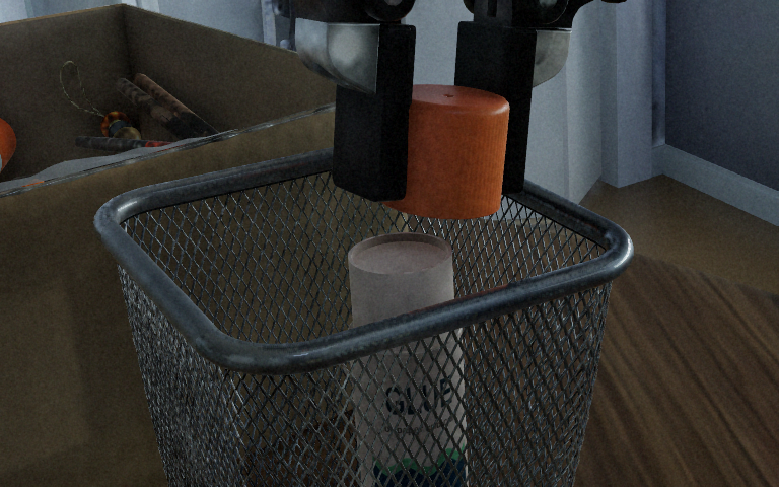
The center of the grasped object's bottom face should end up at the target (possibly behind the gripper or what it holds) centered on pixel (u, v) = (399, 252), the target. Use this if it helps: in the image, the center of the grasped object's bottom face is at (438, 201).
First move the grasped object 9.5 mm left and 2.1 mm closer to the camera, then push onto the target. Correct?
No. Swing the grasped object's upper end 8° left and 5° closer to the camera, pivoting on its lower end. Then make that move, and guide it straight on.
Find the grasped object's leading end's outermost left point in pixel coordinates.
(377, 197)
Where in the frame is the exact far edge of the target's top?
(399, 231)
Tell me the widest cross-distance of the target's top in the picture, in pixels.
104 px
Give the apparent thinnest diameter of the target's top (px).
42 px
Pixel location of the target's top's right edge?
(452, 249)
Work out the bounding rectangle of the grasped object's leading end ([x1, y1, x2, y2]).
[377, 184, 499, 220]
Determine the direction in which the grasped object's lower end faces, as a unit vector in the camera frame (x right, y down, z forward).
[-0.07, 0.95, 0.31]
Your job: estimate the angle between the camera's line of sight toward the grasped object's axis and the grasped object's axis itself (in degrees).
74°
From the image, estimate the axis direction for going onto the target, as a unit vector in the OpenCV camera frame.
[0.06, 0.92, 0.40]
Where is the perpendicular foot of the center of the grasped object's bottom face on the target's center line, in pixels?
(397, 207)
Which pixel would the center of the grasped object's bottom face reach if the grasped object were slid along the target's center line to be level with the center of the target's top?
(440, 246)
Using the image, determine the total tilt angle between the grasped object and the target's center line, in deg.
9°
